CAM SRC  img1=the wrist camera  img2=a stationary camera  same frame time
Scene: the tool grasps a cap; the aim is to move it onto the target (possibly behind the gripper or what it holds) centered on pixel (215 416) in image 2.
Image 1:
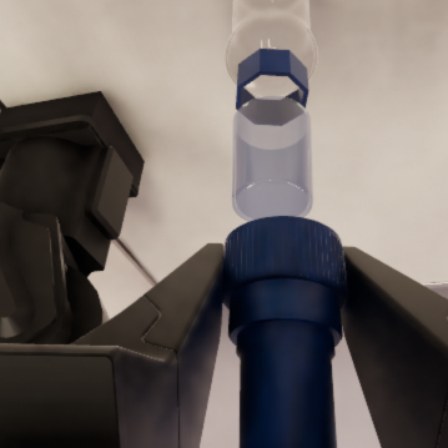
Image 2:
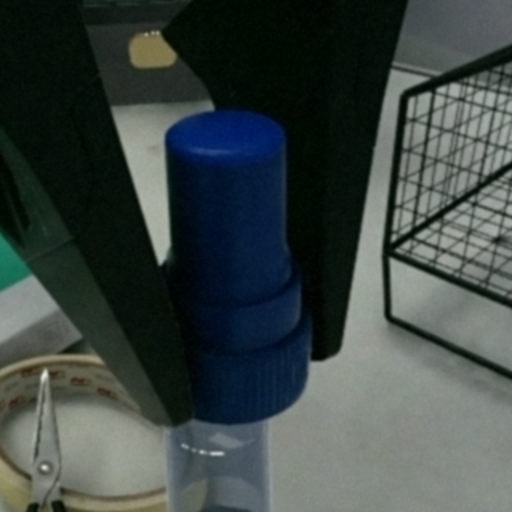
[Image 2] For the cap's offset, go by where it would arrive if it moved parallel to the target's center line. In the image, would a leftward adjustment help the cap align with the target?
Yes
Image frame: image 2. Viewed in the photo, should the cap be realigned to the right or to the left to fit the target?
Left
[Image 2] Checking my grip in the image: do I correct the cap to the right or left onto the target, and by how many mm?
Left, 3.3 mm
